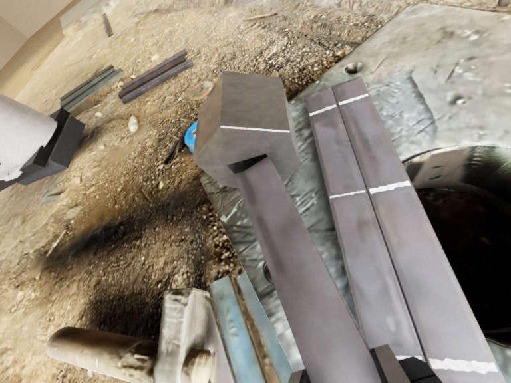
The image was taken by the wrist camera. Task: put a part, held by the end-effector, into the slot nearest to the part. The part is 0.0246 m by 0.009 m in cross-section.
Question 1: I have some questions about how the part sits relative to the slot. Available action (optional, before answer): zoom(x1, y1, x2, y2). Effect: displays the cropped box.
zoom(160, 90, 400, 330)
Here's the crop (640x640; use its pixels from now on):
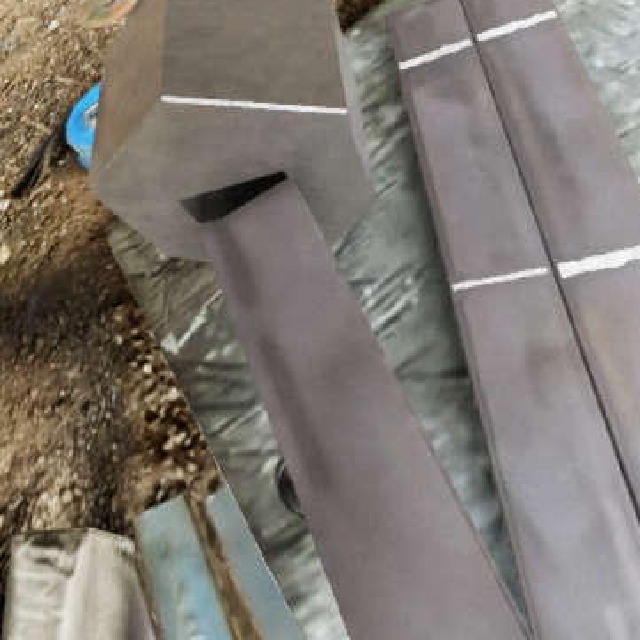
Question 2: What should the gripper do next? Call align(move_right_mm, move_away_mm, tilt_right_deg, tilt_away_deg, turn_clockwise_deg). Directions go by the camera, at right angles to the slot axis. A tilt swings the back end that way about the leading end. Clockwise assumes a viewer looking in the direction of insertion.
align(-2.8, 0.4, -17, 5, 4)
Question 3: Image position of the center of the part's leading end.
(250, 212)
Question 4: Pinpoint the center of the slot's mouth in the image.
(238, 199)
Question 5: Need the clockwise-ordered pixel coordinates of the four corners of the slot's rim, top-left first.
(177, 200), (284, 170), (299, 197), (199, 223)
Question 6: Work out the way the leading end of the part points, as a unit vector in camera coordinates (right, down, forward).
[-0.34, -0.81, 0.49]
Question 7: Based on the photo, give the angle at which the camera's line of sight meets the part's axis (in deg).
54.4°
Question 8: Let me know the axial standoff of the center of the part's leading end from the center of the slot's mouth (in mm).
4 mm
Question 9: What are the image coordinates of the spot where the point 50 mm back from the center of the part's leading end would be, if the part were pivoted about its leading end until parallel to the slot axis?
(262, 430)
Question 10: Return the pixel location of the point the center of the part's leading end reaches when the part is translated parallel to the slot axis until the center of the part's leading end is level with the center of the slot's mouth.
(250, 197)
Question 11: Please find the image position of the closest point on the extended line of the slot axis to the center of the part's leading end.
(239, 213)
